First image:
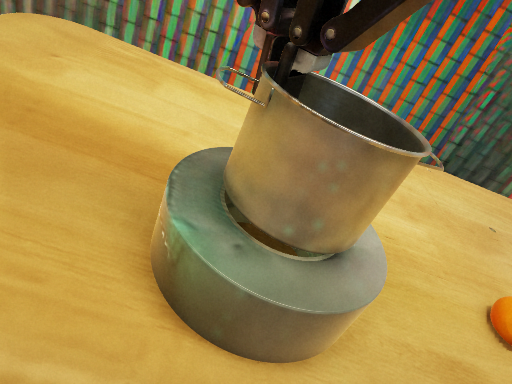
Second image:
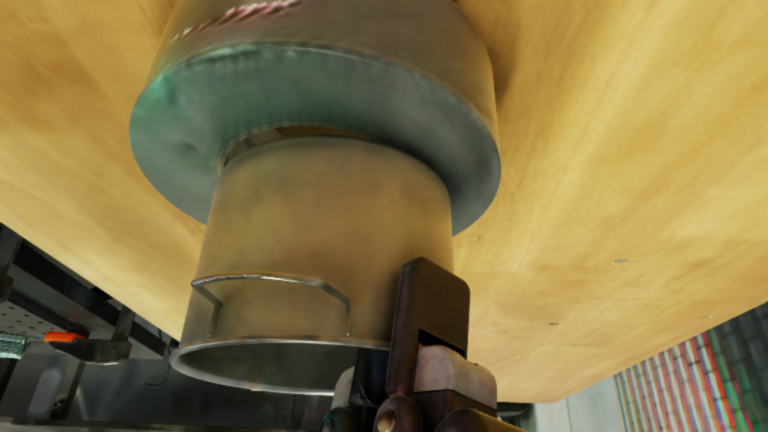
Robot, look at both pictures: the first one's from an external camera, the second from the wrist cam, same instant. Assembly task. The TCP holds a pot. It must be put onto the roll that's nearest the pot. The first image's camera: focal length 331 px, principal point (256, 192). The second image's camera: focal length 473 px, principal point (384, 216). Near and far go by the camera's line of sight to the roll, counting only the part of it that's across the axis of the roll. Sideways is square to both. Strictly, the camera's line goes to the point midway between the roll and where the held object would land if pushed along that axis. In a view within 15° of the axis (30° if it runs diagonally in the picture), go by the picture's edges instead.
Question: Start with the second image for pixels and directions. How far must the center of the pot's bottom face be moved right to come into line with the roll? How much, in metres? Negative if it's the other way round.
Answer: -0.006
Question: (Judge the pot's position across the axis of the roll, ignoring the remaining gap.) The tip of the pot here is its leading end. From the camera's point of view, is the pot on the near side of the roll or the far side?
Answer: The far side.
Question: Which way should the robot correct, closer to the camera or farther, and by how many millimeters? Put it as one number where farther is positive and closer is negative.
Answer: -2 mm
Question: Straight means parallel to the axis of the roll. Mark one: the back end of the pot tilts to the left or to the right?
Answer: right
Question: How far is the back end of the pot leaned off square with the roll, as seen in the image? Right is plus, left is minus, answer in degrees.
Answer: 2°
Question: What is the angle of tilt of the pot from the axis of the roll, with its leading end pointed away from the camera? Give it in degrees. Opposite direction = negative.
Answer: -1
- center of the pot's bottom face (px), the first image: (290, 202)
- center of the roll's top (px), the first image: (282, 210)
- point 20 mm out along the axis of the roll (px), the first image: (296, 184)
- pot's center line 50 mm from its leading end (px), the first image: (329, 132)
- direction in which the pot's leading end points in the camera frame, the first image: [-0.38, 0.78, 0.50]
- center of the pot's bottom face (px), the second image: (335, 199)
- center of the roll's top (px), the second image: (320, 187)
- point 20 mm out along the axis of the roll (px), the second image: (314, 231)
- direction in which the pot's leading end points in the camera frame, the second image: [0.02, -0.88, 0.47]
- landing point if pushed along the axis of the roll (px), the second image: (336, 192)
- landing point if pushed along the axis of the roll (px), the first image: (288, 206)
